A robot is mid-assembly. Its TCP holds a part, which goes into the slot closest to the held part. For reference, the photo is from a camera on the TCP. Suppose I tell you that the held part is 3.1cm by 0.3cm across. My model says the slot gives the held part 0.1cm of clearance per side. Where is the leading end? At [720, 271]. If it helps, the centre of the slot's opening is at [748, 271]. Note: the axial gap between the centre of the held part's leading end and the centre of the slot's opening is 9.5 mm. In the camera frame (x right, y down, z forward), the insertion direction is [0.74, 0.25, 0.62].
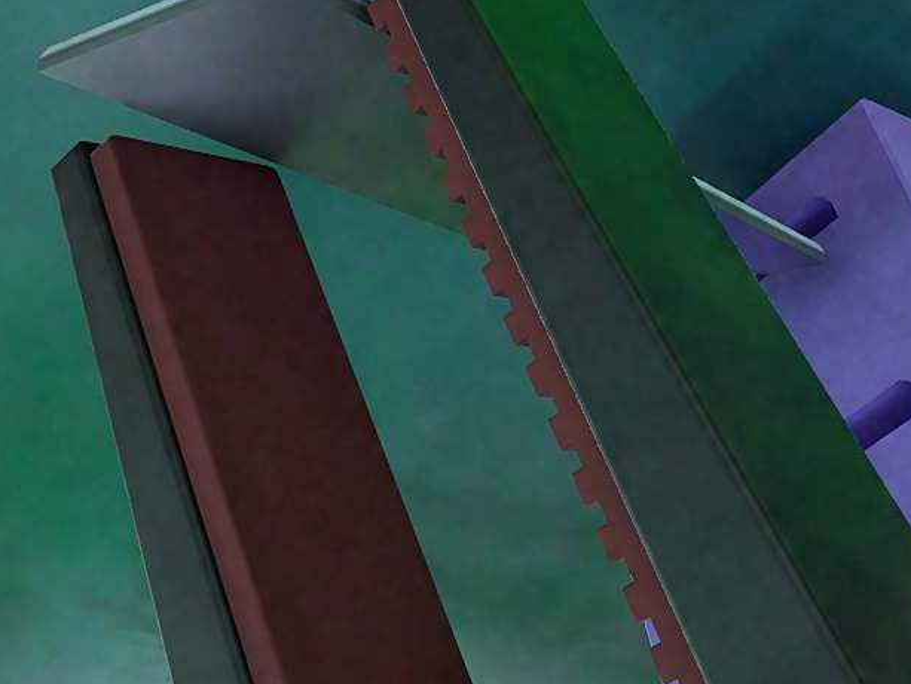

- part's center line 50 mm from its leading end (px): [483, 163]
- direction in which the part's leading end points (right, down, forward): [0.58, 0.29, 0.76]
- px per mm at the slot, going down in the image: 7.1
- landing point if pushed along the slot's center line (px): [767, 284]
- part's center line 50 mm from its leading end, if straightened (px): [415, 181]
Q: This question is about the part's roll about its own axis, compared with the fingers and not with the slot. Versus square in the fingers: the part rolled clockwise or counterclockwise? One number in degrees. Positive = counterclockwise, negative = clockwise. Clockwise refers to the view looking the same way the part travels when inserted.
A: -23.5
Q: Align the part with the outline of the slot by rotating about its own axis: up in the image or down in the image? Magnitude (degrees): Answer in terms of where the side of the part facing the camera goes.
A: up, 23.4°
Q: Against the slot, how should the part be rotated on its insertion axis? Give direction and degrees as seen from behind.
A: Anticlockwise 23.4°
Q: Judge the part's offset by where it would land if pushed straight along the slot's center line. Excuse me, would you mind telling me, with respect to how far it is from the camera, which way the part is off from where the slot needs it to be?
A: Too near the camera
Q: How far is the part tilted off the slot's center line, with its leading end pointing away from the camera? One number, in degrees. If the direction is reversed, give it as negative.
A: 11.7
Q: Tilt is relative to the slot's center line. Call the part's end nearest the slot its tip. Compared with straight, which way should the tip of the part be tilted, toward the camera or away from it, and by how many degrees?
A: Toward the camera, 11.7°
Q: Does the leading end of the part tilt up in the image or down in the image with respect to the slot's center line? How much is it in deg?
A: down, 4.5°
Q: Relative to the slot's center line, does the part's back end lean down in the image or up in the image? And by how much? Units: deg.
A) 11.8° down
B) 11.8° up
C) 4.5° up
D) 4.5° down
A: C
